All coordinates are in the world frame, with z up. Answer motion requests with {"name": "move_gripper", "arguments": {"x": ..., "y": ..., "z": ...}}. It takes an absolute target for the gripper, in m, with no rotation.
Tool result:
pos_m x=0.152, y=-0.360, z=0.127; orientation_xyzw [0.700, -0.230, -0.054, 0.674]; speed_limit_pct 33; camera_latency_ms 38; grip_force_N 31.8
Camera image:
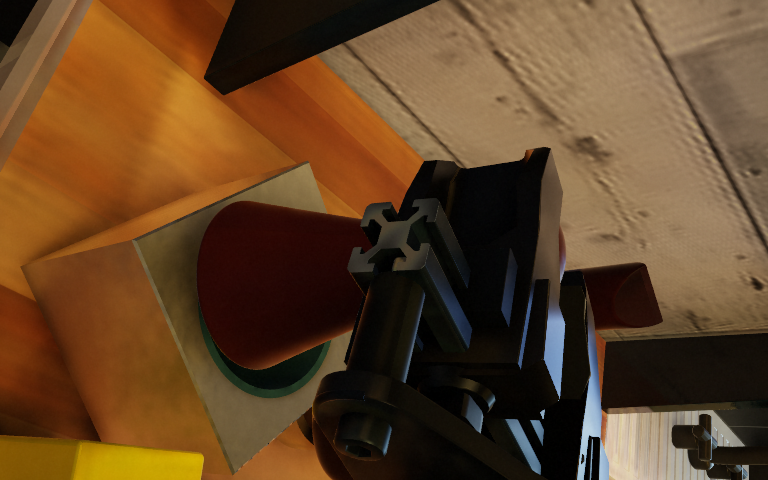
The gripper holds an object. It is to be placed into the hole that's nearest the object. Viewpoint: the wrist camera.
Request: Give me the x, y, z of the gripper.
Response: x=0.152, y=-0.360, z=0.127
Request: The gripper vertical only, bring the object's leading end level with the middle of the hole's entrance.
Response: {"name": "move_gripper", "arguments": {"x": 0.152, "y": -0.360, "z": 0.115}}
